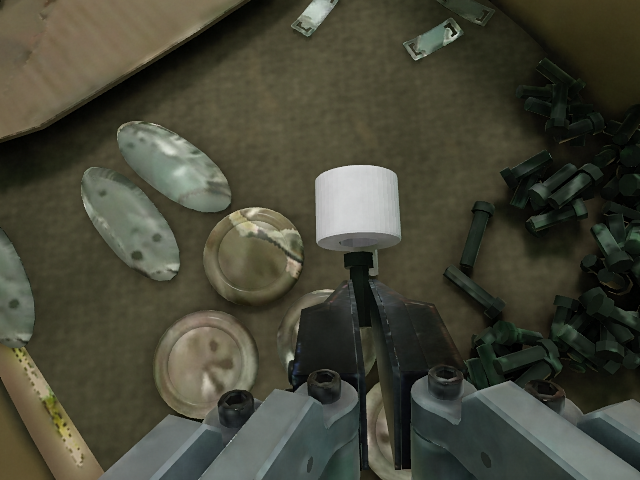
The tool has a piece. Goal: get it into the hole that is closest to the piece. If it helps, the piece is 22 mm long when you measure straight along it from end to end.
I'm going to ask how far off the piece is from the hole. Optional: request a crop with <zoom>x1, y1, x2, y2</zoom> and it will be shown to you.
<zoom>290, 200, 420, 330</zoom>
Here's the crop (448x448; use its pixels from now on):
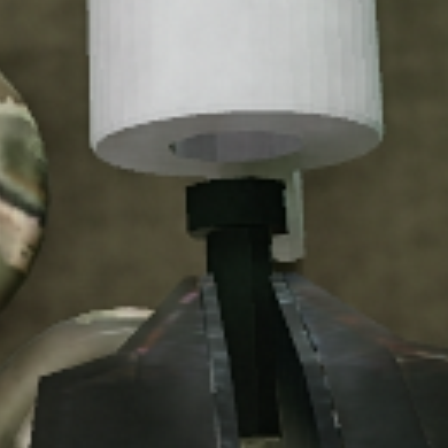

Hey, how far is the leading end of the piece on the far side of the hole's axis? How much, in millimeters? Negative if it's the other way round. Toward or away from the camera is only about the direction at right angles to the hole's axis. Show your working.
Leading end at (236, 187), hole at (236, 146)
Gap along the axis ≈ 3.0 mm
Pushed straight in, it lands at (234, 153)
Its miss has a component of 6.7 px farther from the camera
Scale that way ≈ 2.6 px/mm
Offset = 6.7 / 2.6 = 2.6 mm
Answer: 2.6

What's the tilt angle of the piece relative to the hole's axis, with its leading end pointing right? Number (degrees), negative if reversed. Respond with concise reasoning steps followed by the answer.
Leading end at (236, 187)
20 mm back along its center line: (248, 420)
If it were straight, that would be at (246, 420)
The difference has a component of 2.3 px right
At about 11.93 px/mm, that's 2.3 / 11.93 = 0.2 mm
Its tail end leans asin(0.2 / 20) = 1° that way, so its leading end points left
Answer: -1

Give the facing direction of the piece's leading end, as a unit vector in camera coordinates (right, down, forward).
[-0.03, -0.97, 0.23]

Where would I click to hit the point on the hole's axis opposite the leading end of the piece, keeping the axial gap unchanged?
(237, 181)

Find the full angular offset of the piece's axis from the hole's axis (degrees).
1
